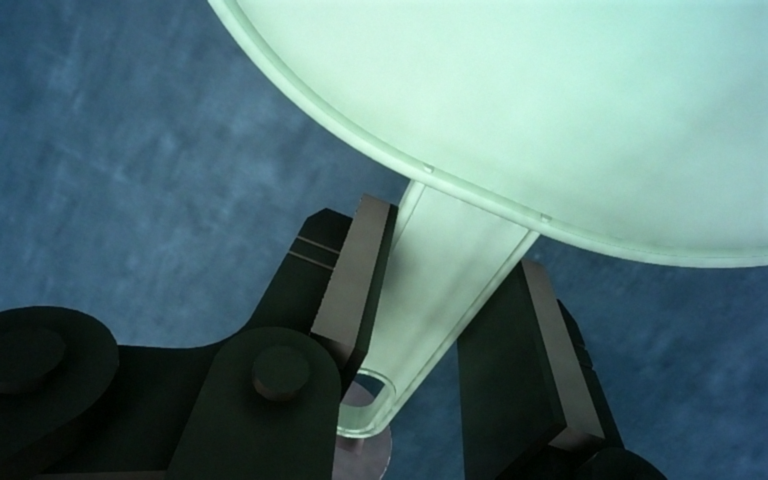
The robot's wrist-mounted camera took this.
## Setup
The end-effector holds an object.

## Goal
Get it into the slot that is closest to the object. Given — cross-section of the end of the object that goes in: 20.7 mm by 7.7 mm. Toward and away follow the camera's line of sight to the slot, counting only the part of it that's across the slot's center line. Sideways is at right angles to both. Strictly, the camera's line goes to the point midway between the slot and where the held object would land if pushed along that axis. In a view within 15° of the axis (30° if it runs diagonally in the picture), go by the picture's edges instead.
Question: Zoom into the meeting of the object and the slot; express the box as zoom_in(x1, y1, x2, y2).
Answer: zoom_in(140, 170, 450, 480)
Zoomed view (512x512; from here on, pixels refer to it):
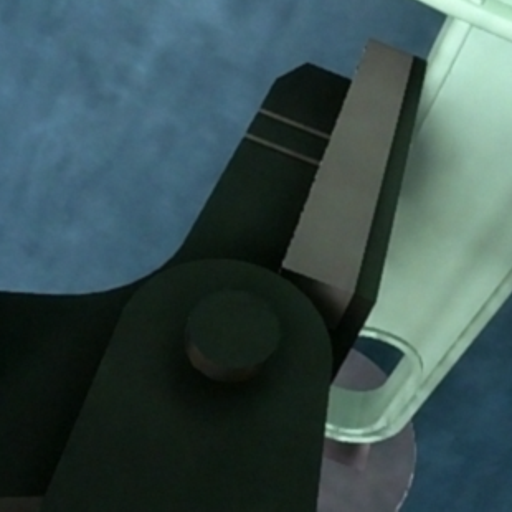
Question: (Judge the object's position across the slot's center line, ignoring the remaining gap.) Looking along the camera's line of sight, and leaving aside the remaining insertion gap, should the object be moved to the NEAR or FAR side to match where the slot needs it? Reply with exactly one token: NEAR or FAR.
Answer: FAR
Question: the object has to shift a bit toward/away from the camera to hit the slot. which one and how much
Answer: away, 9 mm
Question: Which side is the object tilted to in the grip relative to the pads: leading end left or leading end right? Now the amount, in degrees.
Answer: left, 1°
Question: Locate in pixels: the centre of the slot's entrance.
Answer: (315, 429)
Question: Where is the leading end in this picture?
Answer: (327, 416)
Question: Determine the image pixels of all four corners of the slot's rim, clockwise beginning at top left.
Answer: (267, 388), (373, 427), (364, 471), (252, 431)
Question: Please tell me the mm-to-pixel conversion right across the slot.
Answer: 5.3
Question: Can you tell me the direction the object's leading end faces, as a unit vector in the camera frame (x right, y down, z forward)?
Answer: [-0.36, 0.73, 0.58]
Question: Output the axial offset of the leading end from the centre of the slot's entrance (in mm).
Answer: 20 mm
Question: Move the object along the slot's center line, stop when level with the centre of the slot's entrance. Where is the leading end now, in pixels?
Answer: (293, 474)
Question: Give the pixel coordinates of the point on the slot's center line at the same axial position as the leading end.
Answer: (349, 371)
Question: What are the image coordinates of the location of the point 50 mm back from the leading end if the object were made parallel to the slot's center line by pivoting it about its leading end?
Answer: (447, 212)
